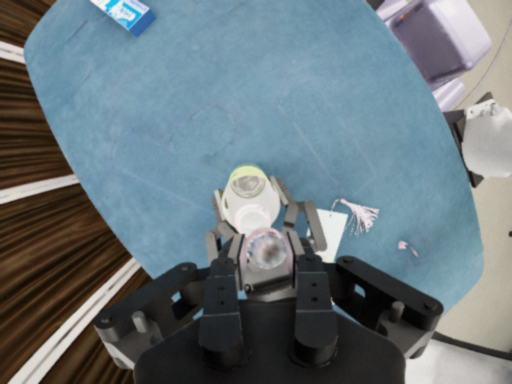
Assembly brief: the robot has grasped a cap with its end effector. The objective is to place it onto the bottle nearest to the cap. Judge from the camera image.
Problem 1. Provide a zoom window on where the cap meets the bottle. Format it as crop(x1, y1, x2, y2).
crop(210, 190, 310, 290)
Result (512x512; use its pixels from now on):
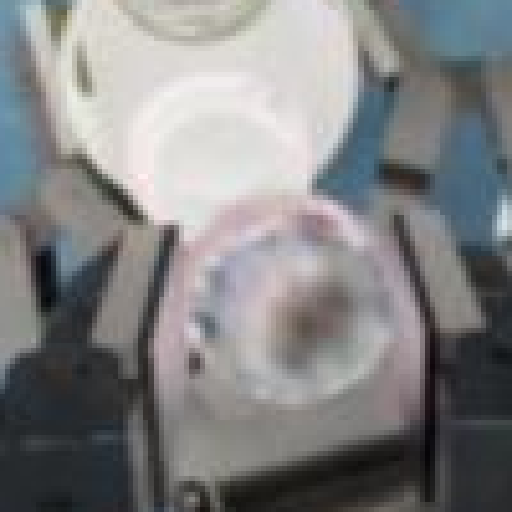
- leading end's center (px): (285, 287)
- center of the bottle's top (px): (221, 177)
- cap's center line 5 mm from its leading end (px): (286, 303)
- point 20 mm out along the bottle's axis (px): (219, 221)
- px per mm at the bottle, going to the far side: 6.0
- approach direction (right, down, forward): [0.01, -0.18, 0.98]
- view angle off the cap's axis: 25 degrees
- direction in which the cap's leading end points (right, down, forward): [0.03, -0.20, 0.98]
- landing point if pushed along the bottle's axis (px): (279, 211)
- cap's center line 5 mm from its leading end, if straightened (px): (287, 302)

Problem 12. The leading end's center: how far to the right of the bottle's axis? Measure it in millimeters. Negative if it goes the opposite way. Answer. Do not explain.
9.1

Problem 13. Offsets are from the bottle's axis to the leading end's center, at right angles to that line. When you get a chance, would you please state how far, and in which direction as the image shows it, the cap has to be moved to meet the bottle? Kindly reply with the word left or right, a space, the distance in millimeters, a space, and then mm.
left 9.1 mm

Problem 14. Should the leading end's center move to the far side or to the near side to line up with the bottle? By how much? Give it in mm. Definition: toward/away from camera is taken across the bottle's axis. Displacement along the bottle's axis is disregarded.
5.9 mm to the near side
